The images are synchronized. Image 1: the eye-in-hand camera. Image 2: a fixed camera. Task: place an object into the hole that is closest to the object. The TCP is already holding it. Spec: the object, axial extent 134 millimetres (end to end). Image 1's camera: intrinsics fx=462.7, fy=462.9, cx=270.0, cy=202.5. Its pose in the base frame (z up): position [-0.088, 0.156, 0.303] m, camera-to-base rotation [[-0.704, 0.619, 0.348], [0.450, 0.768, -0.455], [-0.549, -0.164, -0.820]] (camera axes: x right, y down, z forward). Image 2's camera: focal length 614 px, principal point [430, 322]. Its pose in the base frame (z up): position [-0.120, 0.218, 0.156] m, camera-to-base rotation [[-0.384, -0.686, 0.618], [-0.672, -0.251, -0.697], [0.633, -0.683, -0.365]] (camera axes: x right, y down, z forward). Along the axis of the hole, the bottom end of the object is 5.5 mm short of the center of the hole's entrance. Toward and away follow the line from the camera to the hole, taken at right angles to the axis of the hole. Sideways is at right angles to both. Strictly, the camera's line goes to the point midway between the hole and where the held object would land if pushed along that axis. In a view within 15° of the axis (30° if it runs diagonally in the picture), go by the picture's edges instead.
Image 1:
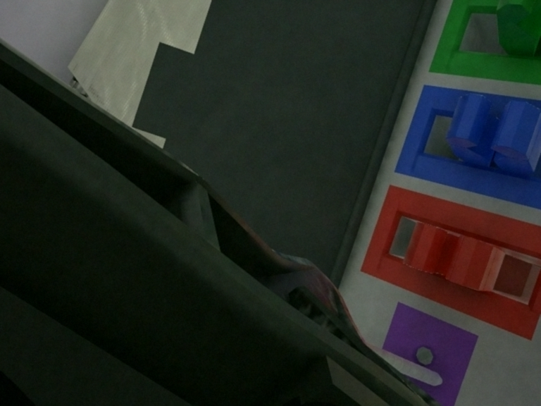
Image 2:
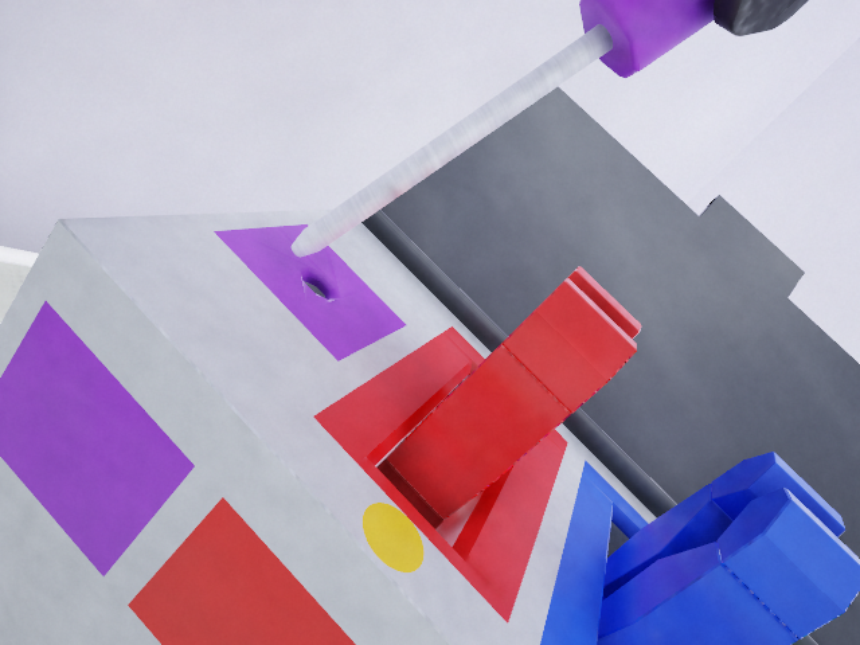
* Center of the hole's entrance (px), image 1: [422, 356]
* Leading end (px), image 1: [439, 381]
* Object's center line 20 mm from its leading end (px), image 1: [413, 370]
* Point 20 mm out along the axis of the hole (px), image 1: [408, 362]
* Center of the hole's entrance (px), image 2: [320, 283]
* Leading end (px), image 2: [294, 252]
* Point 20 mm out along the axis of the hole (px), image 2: [378, 211]
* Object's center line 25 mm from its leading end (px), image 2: [402, 177]
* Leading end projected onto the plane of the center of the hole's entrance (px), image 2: [278, 272]
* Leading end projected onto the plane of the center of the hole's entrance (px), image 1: [442, 378]
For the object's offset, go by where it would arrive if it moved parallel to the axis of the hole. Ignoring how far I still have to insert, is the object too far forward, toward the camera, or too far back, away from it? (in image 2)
It's too far forward.
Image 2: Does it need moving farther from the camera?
Yes.
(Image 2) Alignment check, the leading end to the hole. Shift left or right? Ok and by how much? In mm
Right, 7.7 mm
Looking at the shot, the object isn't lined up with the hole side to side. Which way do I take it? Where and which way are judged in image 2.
Right
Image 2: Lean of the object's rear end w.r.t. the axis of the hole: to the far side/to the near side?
Far side
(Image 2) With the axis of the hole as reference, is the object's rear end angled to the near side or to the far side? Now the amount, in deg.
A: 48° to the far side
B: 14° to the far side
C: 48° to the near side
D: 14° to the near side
B
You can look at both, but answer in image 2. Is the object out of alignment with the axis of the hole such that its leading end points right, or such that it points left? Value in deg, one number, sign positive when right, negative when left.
-17
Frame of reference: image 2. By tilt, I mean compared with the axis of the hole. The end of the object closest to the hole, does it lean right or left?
It leans left.
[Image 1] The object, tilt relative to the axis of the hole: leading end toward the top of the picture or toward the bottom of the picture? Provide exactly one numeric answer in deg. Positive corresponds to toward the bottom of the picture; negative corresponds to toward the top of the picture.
21
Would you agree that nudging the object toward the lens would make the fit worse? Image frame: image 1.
Yes
